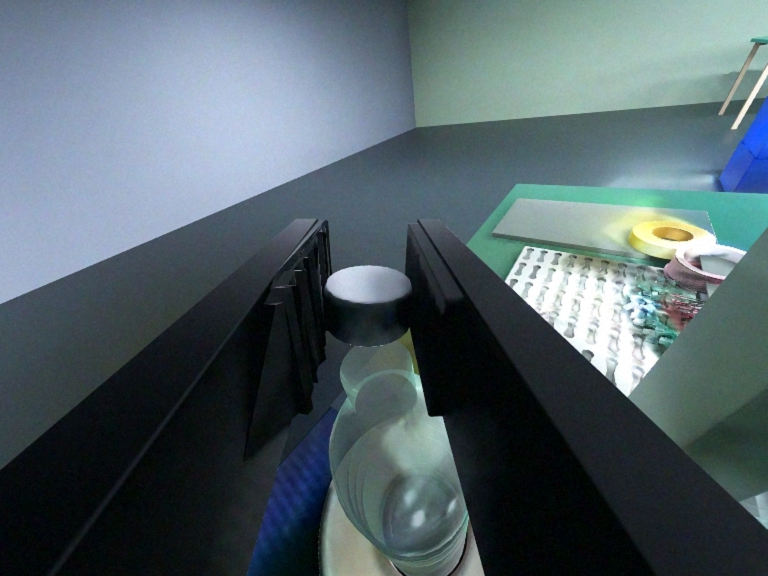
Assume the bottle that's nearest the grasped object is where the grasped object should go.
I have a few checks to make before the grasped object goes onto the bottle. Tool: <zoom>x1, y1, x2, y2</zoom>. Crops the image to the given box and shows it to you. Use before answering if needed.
<zoom>310, 290, 500, 480</zoom>
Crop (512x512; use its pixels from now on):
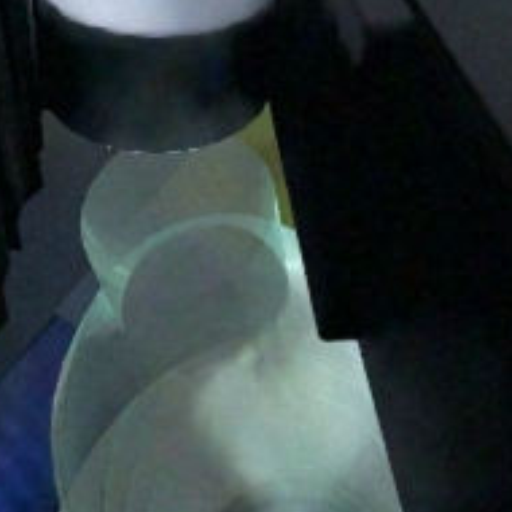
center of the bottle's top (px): [177, 203]
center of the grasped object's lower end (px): [158, 87]
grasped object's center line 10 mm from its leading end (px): [158, 9]
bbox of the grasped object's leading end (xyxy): [45, 32, 268, 160]
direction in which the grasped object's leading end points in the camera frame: [-0.02, 0.89, 0.45]
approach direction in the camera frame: [0.16, 0.78, 0.61]
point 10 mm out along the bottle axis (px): [159, 145]
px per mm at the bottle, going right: 9.1
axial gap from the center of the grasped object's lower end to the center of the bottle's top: 10 mm
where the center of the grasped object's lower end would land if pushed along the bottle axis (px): [173, 142]
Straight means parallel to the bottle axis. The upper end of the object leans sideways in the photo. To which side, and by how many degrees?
Right, 13°
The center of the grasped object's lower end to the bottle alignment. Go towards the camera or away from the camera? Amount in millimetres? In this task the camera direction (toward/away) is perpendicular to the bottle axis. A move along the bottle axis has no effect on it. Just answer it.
towards, 9 mm
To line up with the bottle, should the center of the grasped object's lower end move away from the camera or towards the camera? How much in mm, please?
towards, 9 mm
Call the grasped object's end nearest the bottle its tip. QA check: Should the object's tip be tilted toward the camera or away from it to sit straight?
The tip should be tilted 9° away from the camera.
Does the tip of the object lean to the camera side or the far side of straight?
It leans to the camera side, by 9°.
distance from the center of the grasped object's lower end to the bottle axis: 9 mm
